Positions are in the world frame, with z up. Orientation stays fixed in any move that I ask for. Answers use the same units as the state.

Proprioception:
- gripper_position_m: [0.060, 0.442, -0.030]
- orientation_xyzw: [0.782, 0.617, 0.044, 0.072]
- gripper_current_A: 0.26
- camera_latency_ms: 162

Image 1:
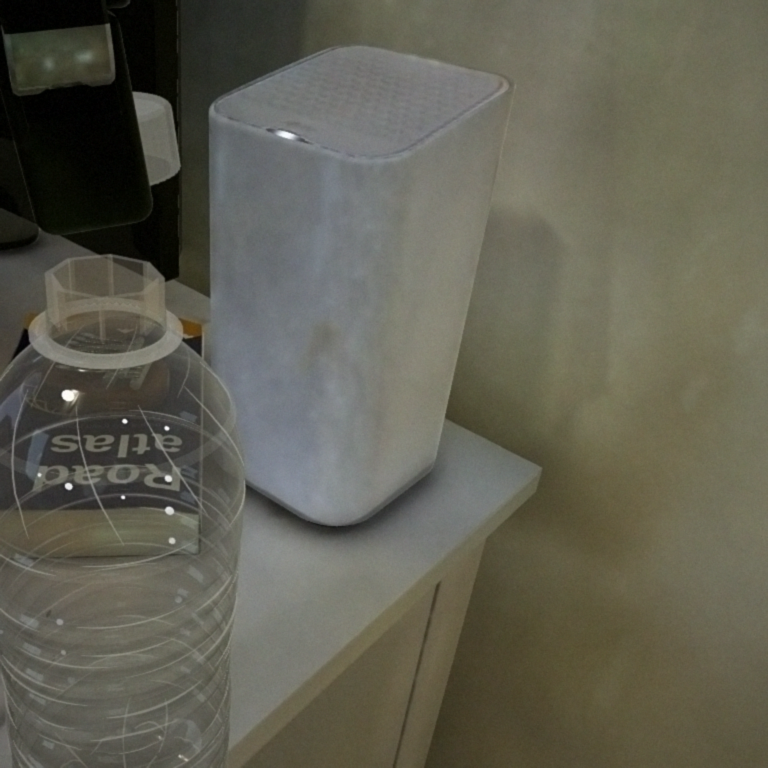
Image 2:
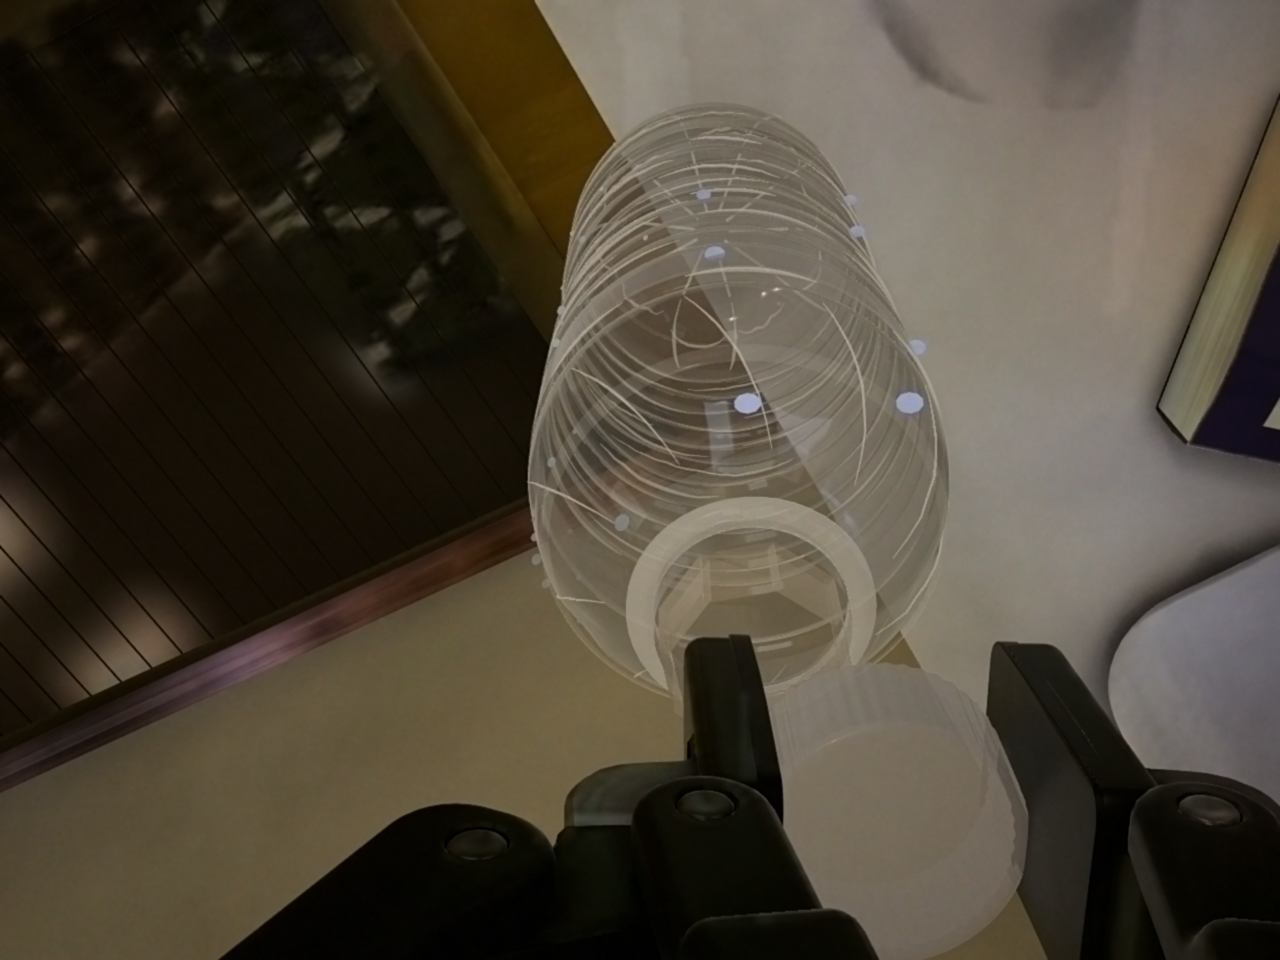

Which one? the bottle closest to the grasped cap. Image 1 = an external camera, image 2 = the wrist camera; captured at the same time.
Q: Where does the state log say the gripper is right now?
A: [0.060, 0.442, -0.030]
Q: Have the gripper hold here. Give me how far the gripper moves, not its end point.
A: [0.000, 0.000, 0.000]
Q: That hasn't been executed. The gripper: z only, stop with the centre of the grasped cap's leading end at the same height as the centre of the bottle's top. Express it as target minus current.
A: [0.000, 0.000, -0.019]
